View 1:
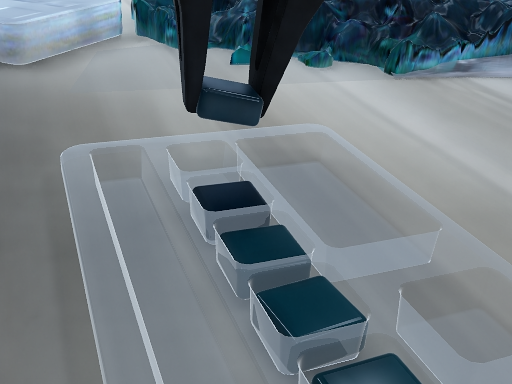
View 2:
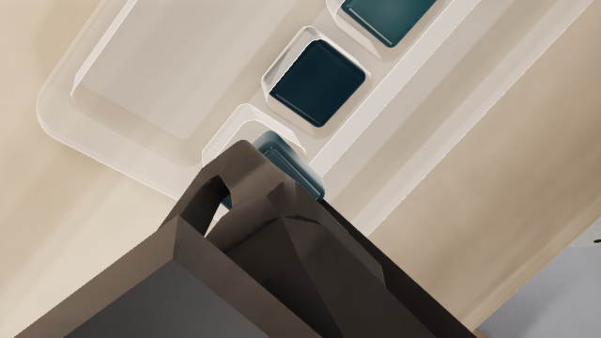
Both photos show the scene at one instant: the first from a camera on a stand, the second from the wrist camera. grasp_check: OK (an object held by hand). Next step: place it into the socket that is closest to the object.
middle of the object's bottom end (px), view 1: [222, 115]
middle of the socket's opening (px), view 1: [204, 154]
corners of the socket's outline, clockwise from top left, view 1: [164, 145], [223, 139], [245, 164], [181, 172]
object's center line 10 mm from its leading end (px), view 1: [229, 85]
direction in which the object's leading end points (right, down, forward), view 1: [-0.23, 0.90, 0.36]
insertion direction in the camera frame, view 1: [-0.05, 0.89, 0.46]
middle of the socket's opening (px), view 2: [255, 166]
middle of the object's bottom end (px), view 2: [267, 177]
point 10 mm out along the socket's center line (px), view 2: [263, 187]
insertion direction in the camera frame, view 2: [-0.24, -0.54, 0.81]
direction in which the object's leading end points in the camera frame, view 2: [-0.07, -0.45, 0.89]
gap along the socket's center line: 16.2 mm
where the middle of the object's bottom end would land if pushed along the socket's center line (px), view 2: [255, 144]
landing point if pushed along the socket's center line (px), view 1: [221, 159]

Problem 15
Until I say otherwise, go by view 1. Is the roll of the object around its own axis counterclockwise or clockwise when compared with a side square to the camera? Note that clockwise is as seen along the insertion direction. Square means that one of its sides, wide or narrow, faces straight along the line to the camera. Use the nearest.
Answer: counterclockwise

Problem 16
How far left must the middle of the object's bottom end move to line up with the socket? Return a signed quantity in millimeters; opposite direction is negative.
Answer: 6.0

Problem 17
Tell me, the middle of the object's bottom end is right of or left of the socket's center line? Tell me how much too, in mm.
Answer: 6.0 mm right

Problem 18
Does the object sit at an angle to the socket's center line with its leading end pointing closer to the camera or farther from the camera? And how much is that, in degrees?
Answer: 5° closer

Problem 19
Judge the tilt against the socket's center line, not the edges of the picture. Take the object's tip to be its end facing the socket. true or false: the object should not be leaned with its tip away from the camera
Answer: false

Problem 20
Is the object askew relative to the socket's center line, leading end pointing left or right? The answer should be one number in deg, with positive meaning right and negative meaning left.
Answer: -11

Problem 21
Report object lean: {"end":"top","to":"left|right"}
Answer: {"end":"top","to":"right"}

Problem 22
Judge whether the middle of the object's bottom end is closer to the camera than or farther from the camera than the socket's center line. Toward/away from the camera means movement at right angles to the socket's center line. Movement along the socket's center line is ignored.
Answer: closer

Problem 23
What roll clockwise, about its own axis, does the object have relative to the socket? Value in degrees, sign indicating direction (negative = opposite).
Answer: 9
